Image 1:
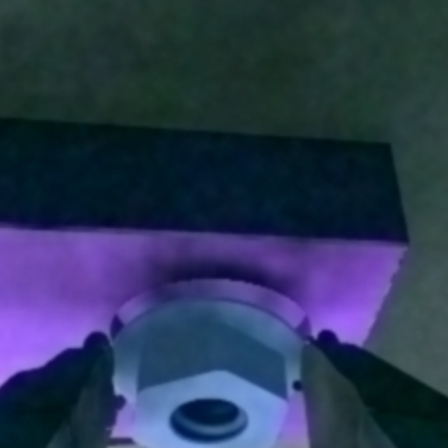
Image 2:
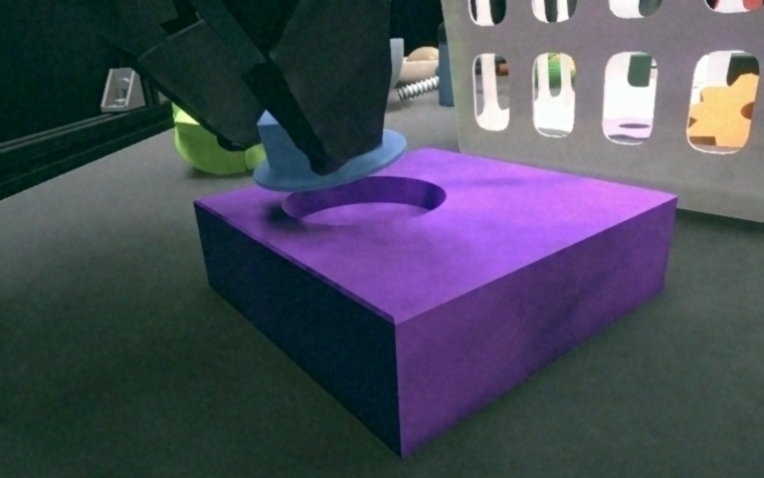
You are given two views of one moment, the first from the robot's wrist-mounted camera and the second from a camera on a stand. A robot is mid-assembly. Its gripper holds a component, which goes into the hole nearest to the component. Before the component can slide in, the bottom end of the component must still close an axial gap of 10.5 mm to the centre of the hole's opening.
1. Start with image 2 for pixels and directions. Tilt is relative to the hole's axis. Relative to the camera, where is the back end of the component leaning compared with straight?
Toward the camera
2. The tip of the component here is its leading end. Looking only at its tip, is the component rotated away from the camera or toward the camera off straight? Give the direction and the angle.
Away from the camera, 6°
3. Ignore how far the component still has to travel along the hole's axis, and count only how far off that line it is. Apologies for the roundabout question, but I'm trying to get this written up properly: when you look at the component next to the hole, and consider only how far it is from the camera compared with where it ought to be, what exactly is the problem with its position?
It's too close to the camera
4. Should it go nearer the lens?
No
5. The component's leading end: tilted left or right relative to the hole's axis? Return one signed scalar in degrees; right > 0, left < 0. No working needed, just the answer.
8
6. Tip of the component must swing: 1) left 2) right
1
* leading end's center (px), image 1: (208, 362)
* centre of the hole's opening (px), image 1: (212, 338)
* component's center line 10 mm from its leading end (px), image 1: (208, 409)
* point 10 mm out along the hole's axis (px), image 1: (211, 384)
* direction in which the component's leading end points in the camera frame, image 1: [-0.06, -0.72, 0.69]
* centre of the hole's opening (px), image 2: (364, 197)
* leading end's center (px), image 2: (331, 161)
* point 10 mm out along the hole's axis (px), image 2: (361, 155)
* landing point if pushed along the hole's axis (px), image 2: (335, 206)
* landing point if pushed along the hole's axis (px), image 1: (209, 312)
